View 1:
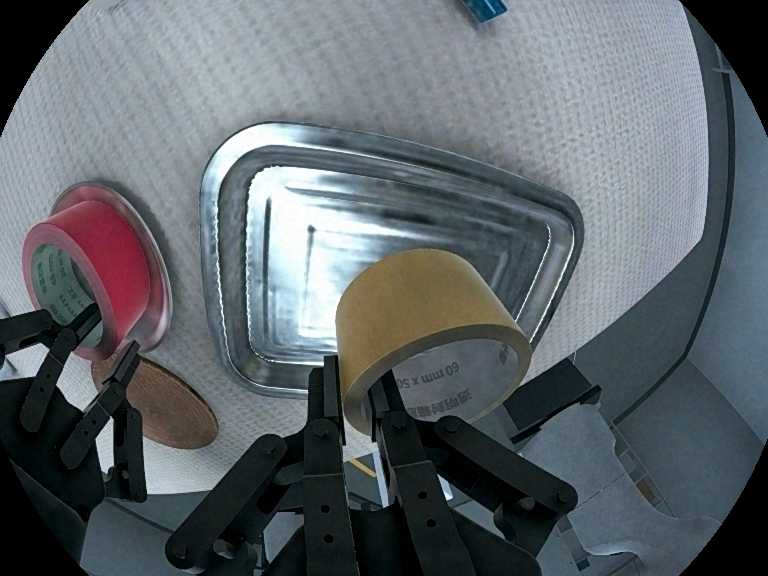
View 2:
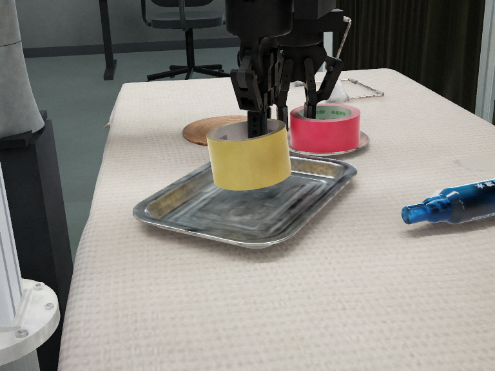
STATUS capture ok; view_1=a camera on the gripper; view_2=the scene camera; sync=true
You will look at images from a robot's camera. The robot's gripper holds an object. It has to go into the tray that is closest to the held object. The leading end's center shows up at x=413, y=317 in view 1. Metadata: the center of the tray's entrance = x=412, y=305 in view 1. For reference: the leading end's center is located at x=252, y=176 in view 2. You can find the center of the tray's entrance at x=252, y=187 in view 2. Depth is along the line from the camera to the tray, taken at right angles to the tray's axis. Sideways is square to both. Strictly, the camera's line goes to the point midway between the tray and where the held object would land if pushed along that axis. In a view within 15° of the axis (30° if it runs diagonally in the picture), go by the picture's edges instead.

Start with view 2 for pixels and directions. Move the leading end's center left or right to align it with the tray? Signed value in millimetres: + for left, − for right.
+1
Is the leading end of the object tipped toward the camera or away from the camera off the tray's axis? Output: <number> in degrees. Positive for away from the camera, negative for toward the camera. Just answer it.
-2
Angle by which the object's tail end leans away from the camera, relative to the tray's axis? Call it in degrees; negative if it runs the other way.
+2
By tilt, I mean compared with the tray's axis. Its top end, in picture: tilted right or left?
left
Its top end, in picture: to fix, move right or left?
right
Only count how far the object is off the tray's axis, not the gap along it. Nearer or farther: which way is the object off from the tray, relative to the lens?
Farther
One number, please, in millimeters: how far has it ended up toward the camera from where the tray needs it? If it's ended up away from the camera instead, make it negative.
-3 mm
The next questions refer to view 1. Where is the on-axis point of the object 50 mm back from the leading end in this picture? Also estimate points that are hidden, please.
x=439, y=386
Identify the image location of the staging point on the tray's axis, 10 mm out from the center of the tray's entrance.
x=416, y=314
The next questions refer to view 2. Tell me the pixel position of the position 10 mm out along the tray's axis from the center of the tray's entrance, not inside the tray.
x=251, y=179
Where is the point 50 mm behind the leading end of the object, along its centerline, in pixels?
x=246, y=135
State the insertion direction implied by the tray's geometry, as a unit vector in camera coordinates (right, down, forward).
[0.03, 0.93, 0.37]
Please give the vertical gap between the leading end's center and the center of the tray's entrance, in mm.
13 mm
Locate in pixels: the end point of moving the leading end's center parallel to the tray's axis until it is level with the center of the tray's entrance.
x=252, y=186
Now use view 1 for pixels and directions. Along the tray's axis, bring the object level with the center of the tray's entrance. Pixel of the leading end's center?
x=407, y=305
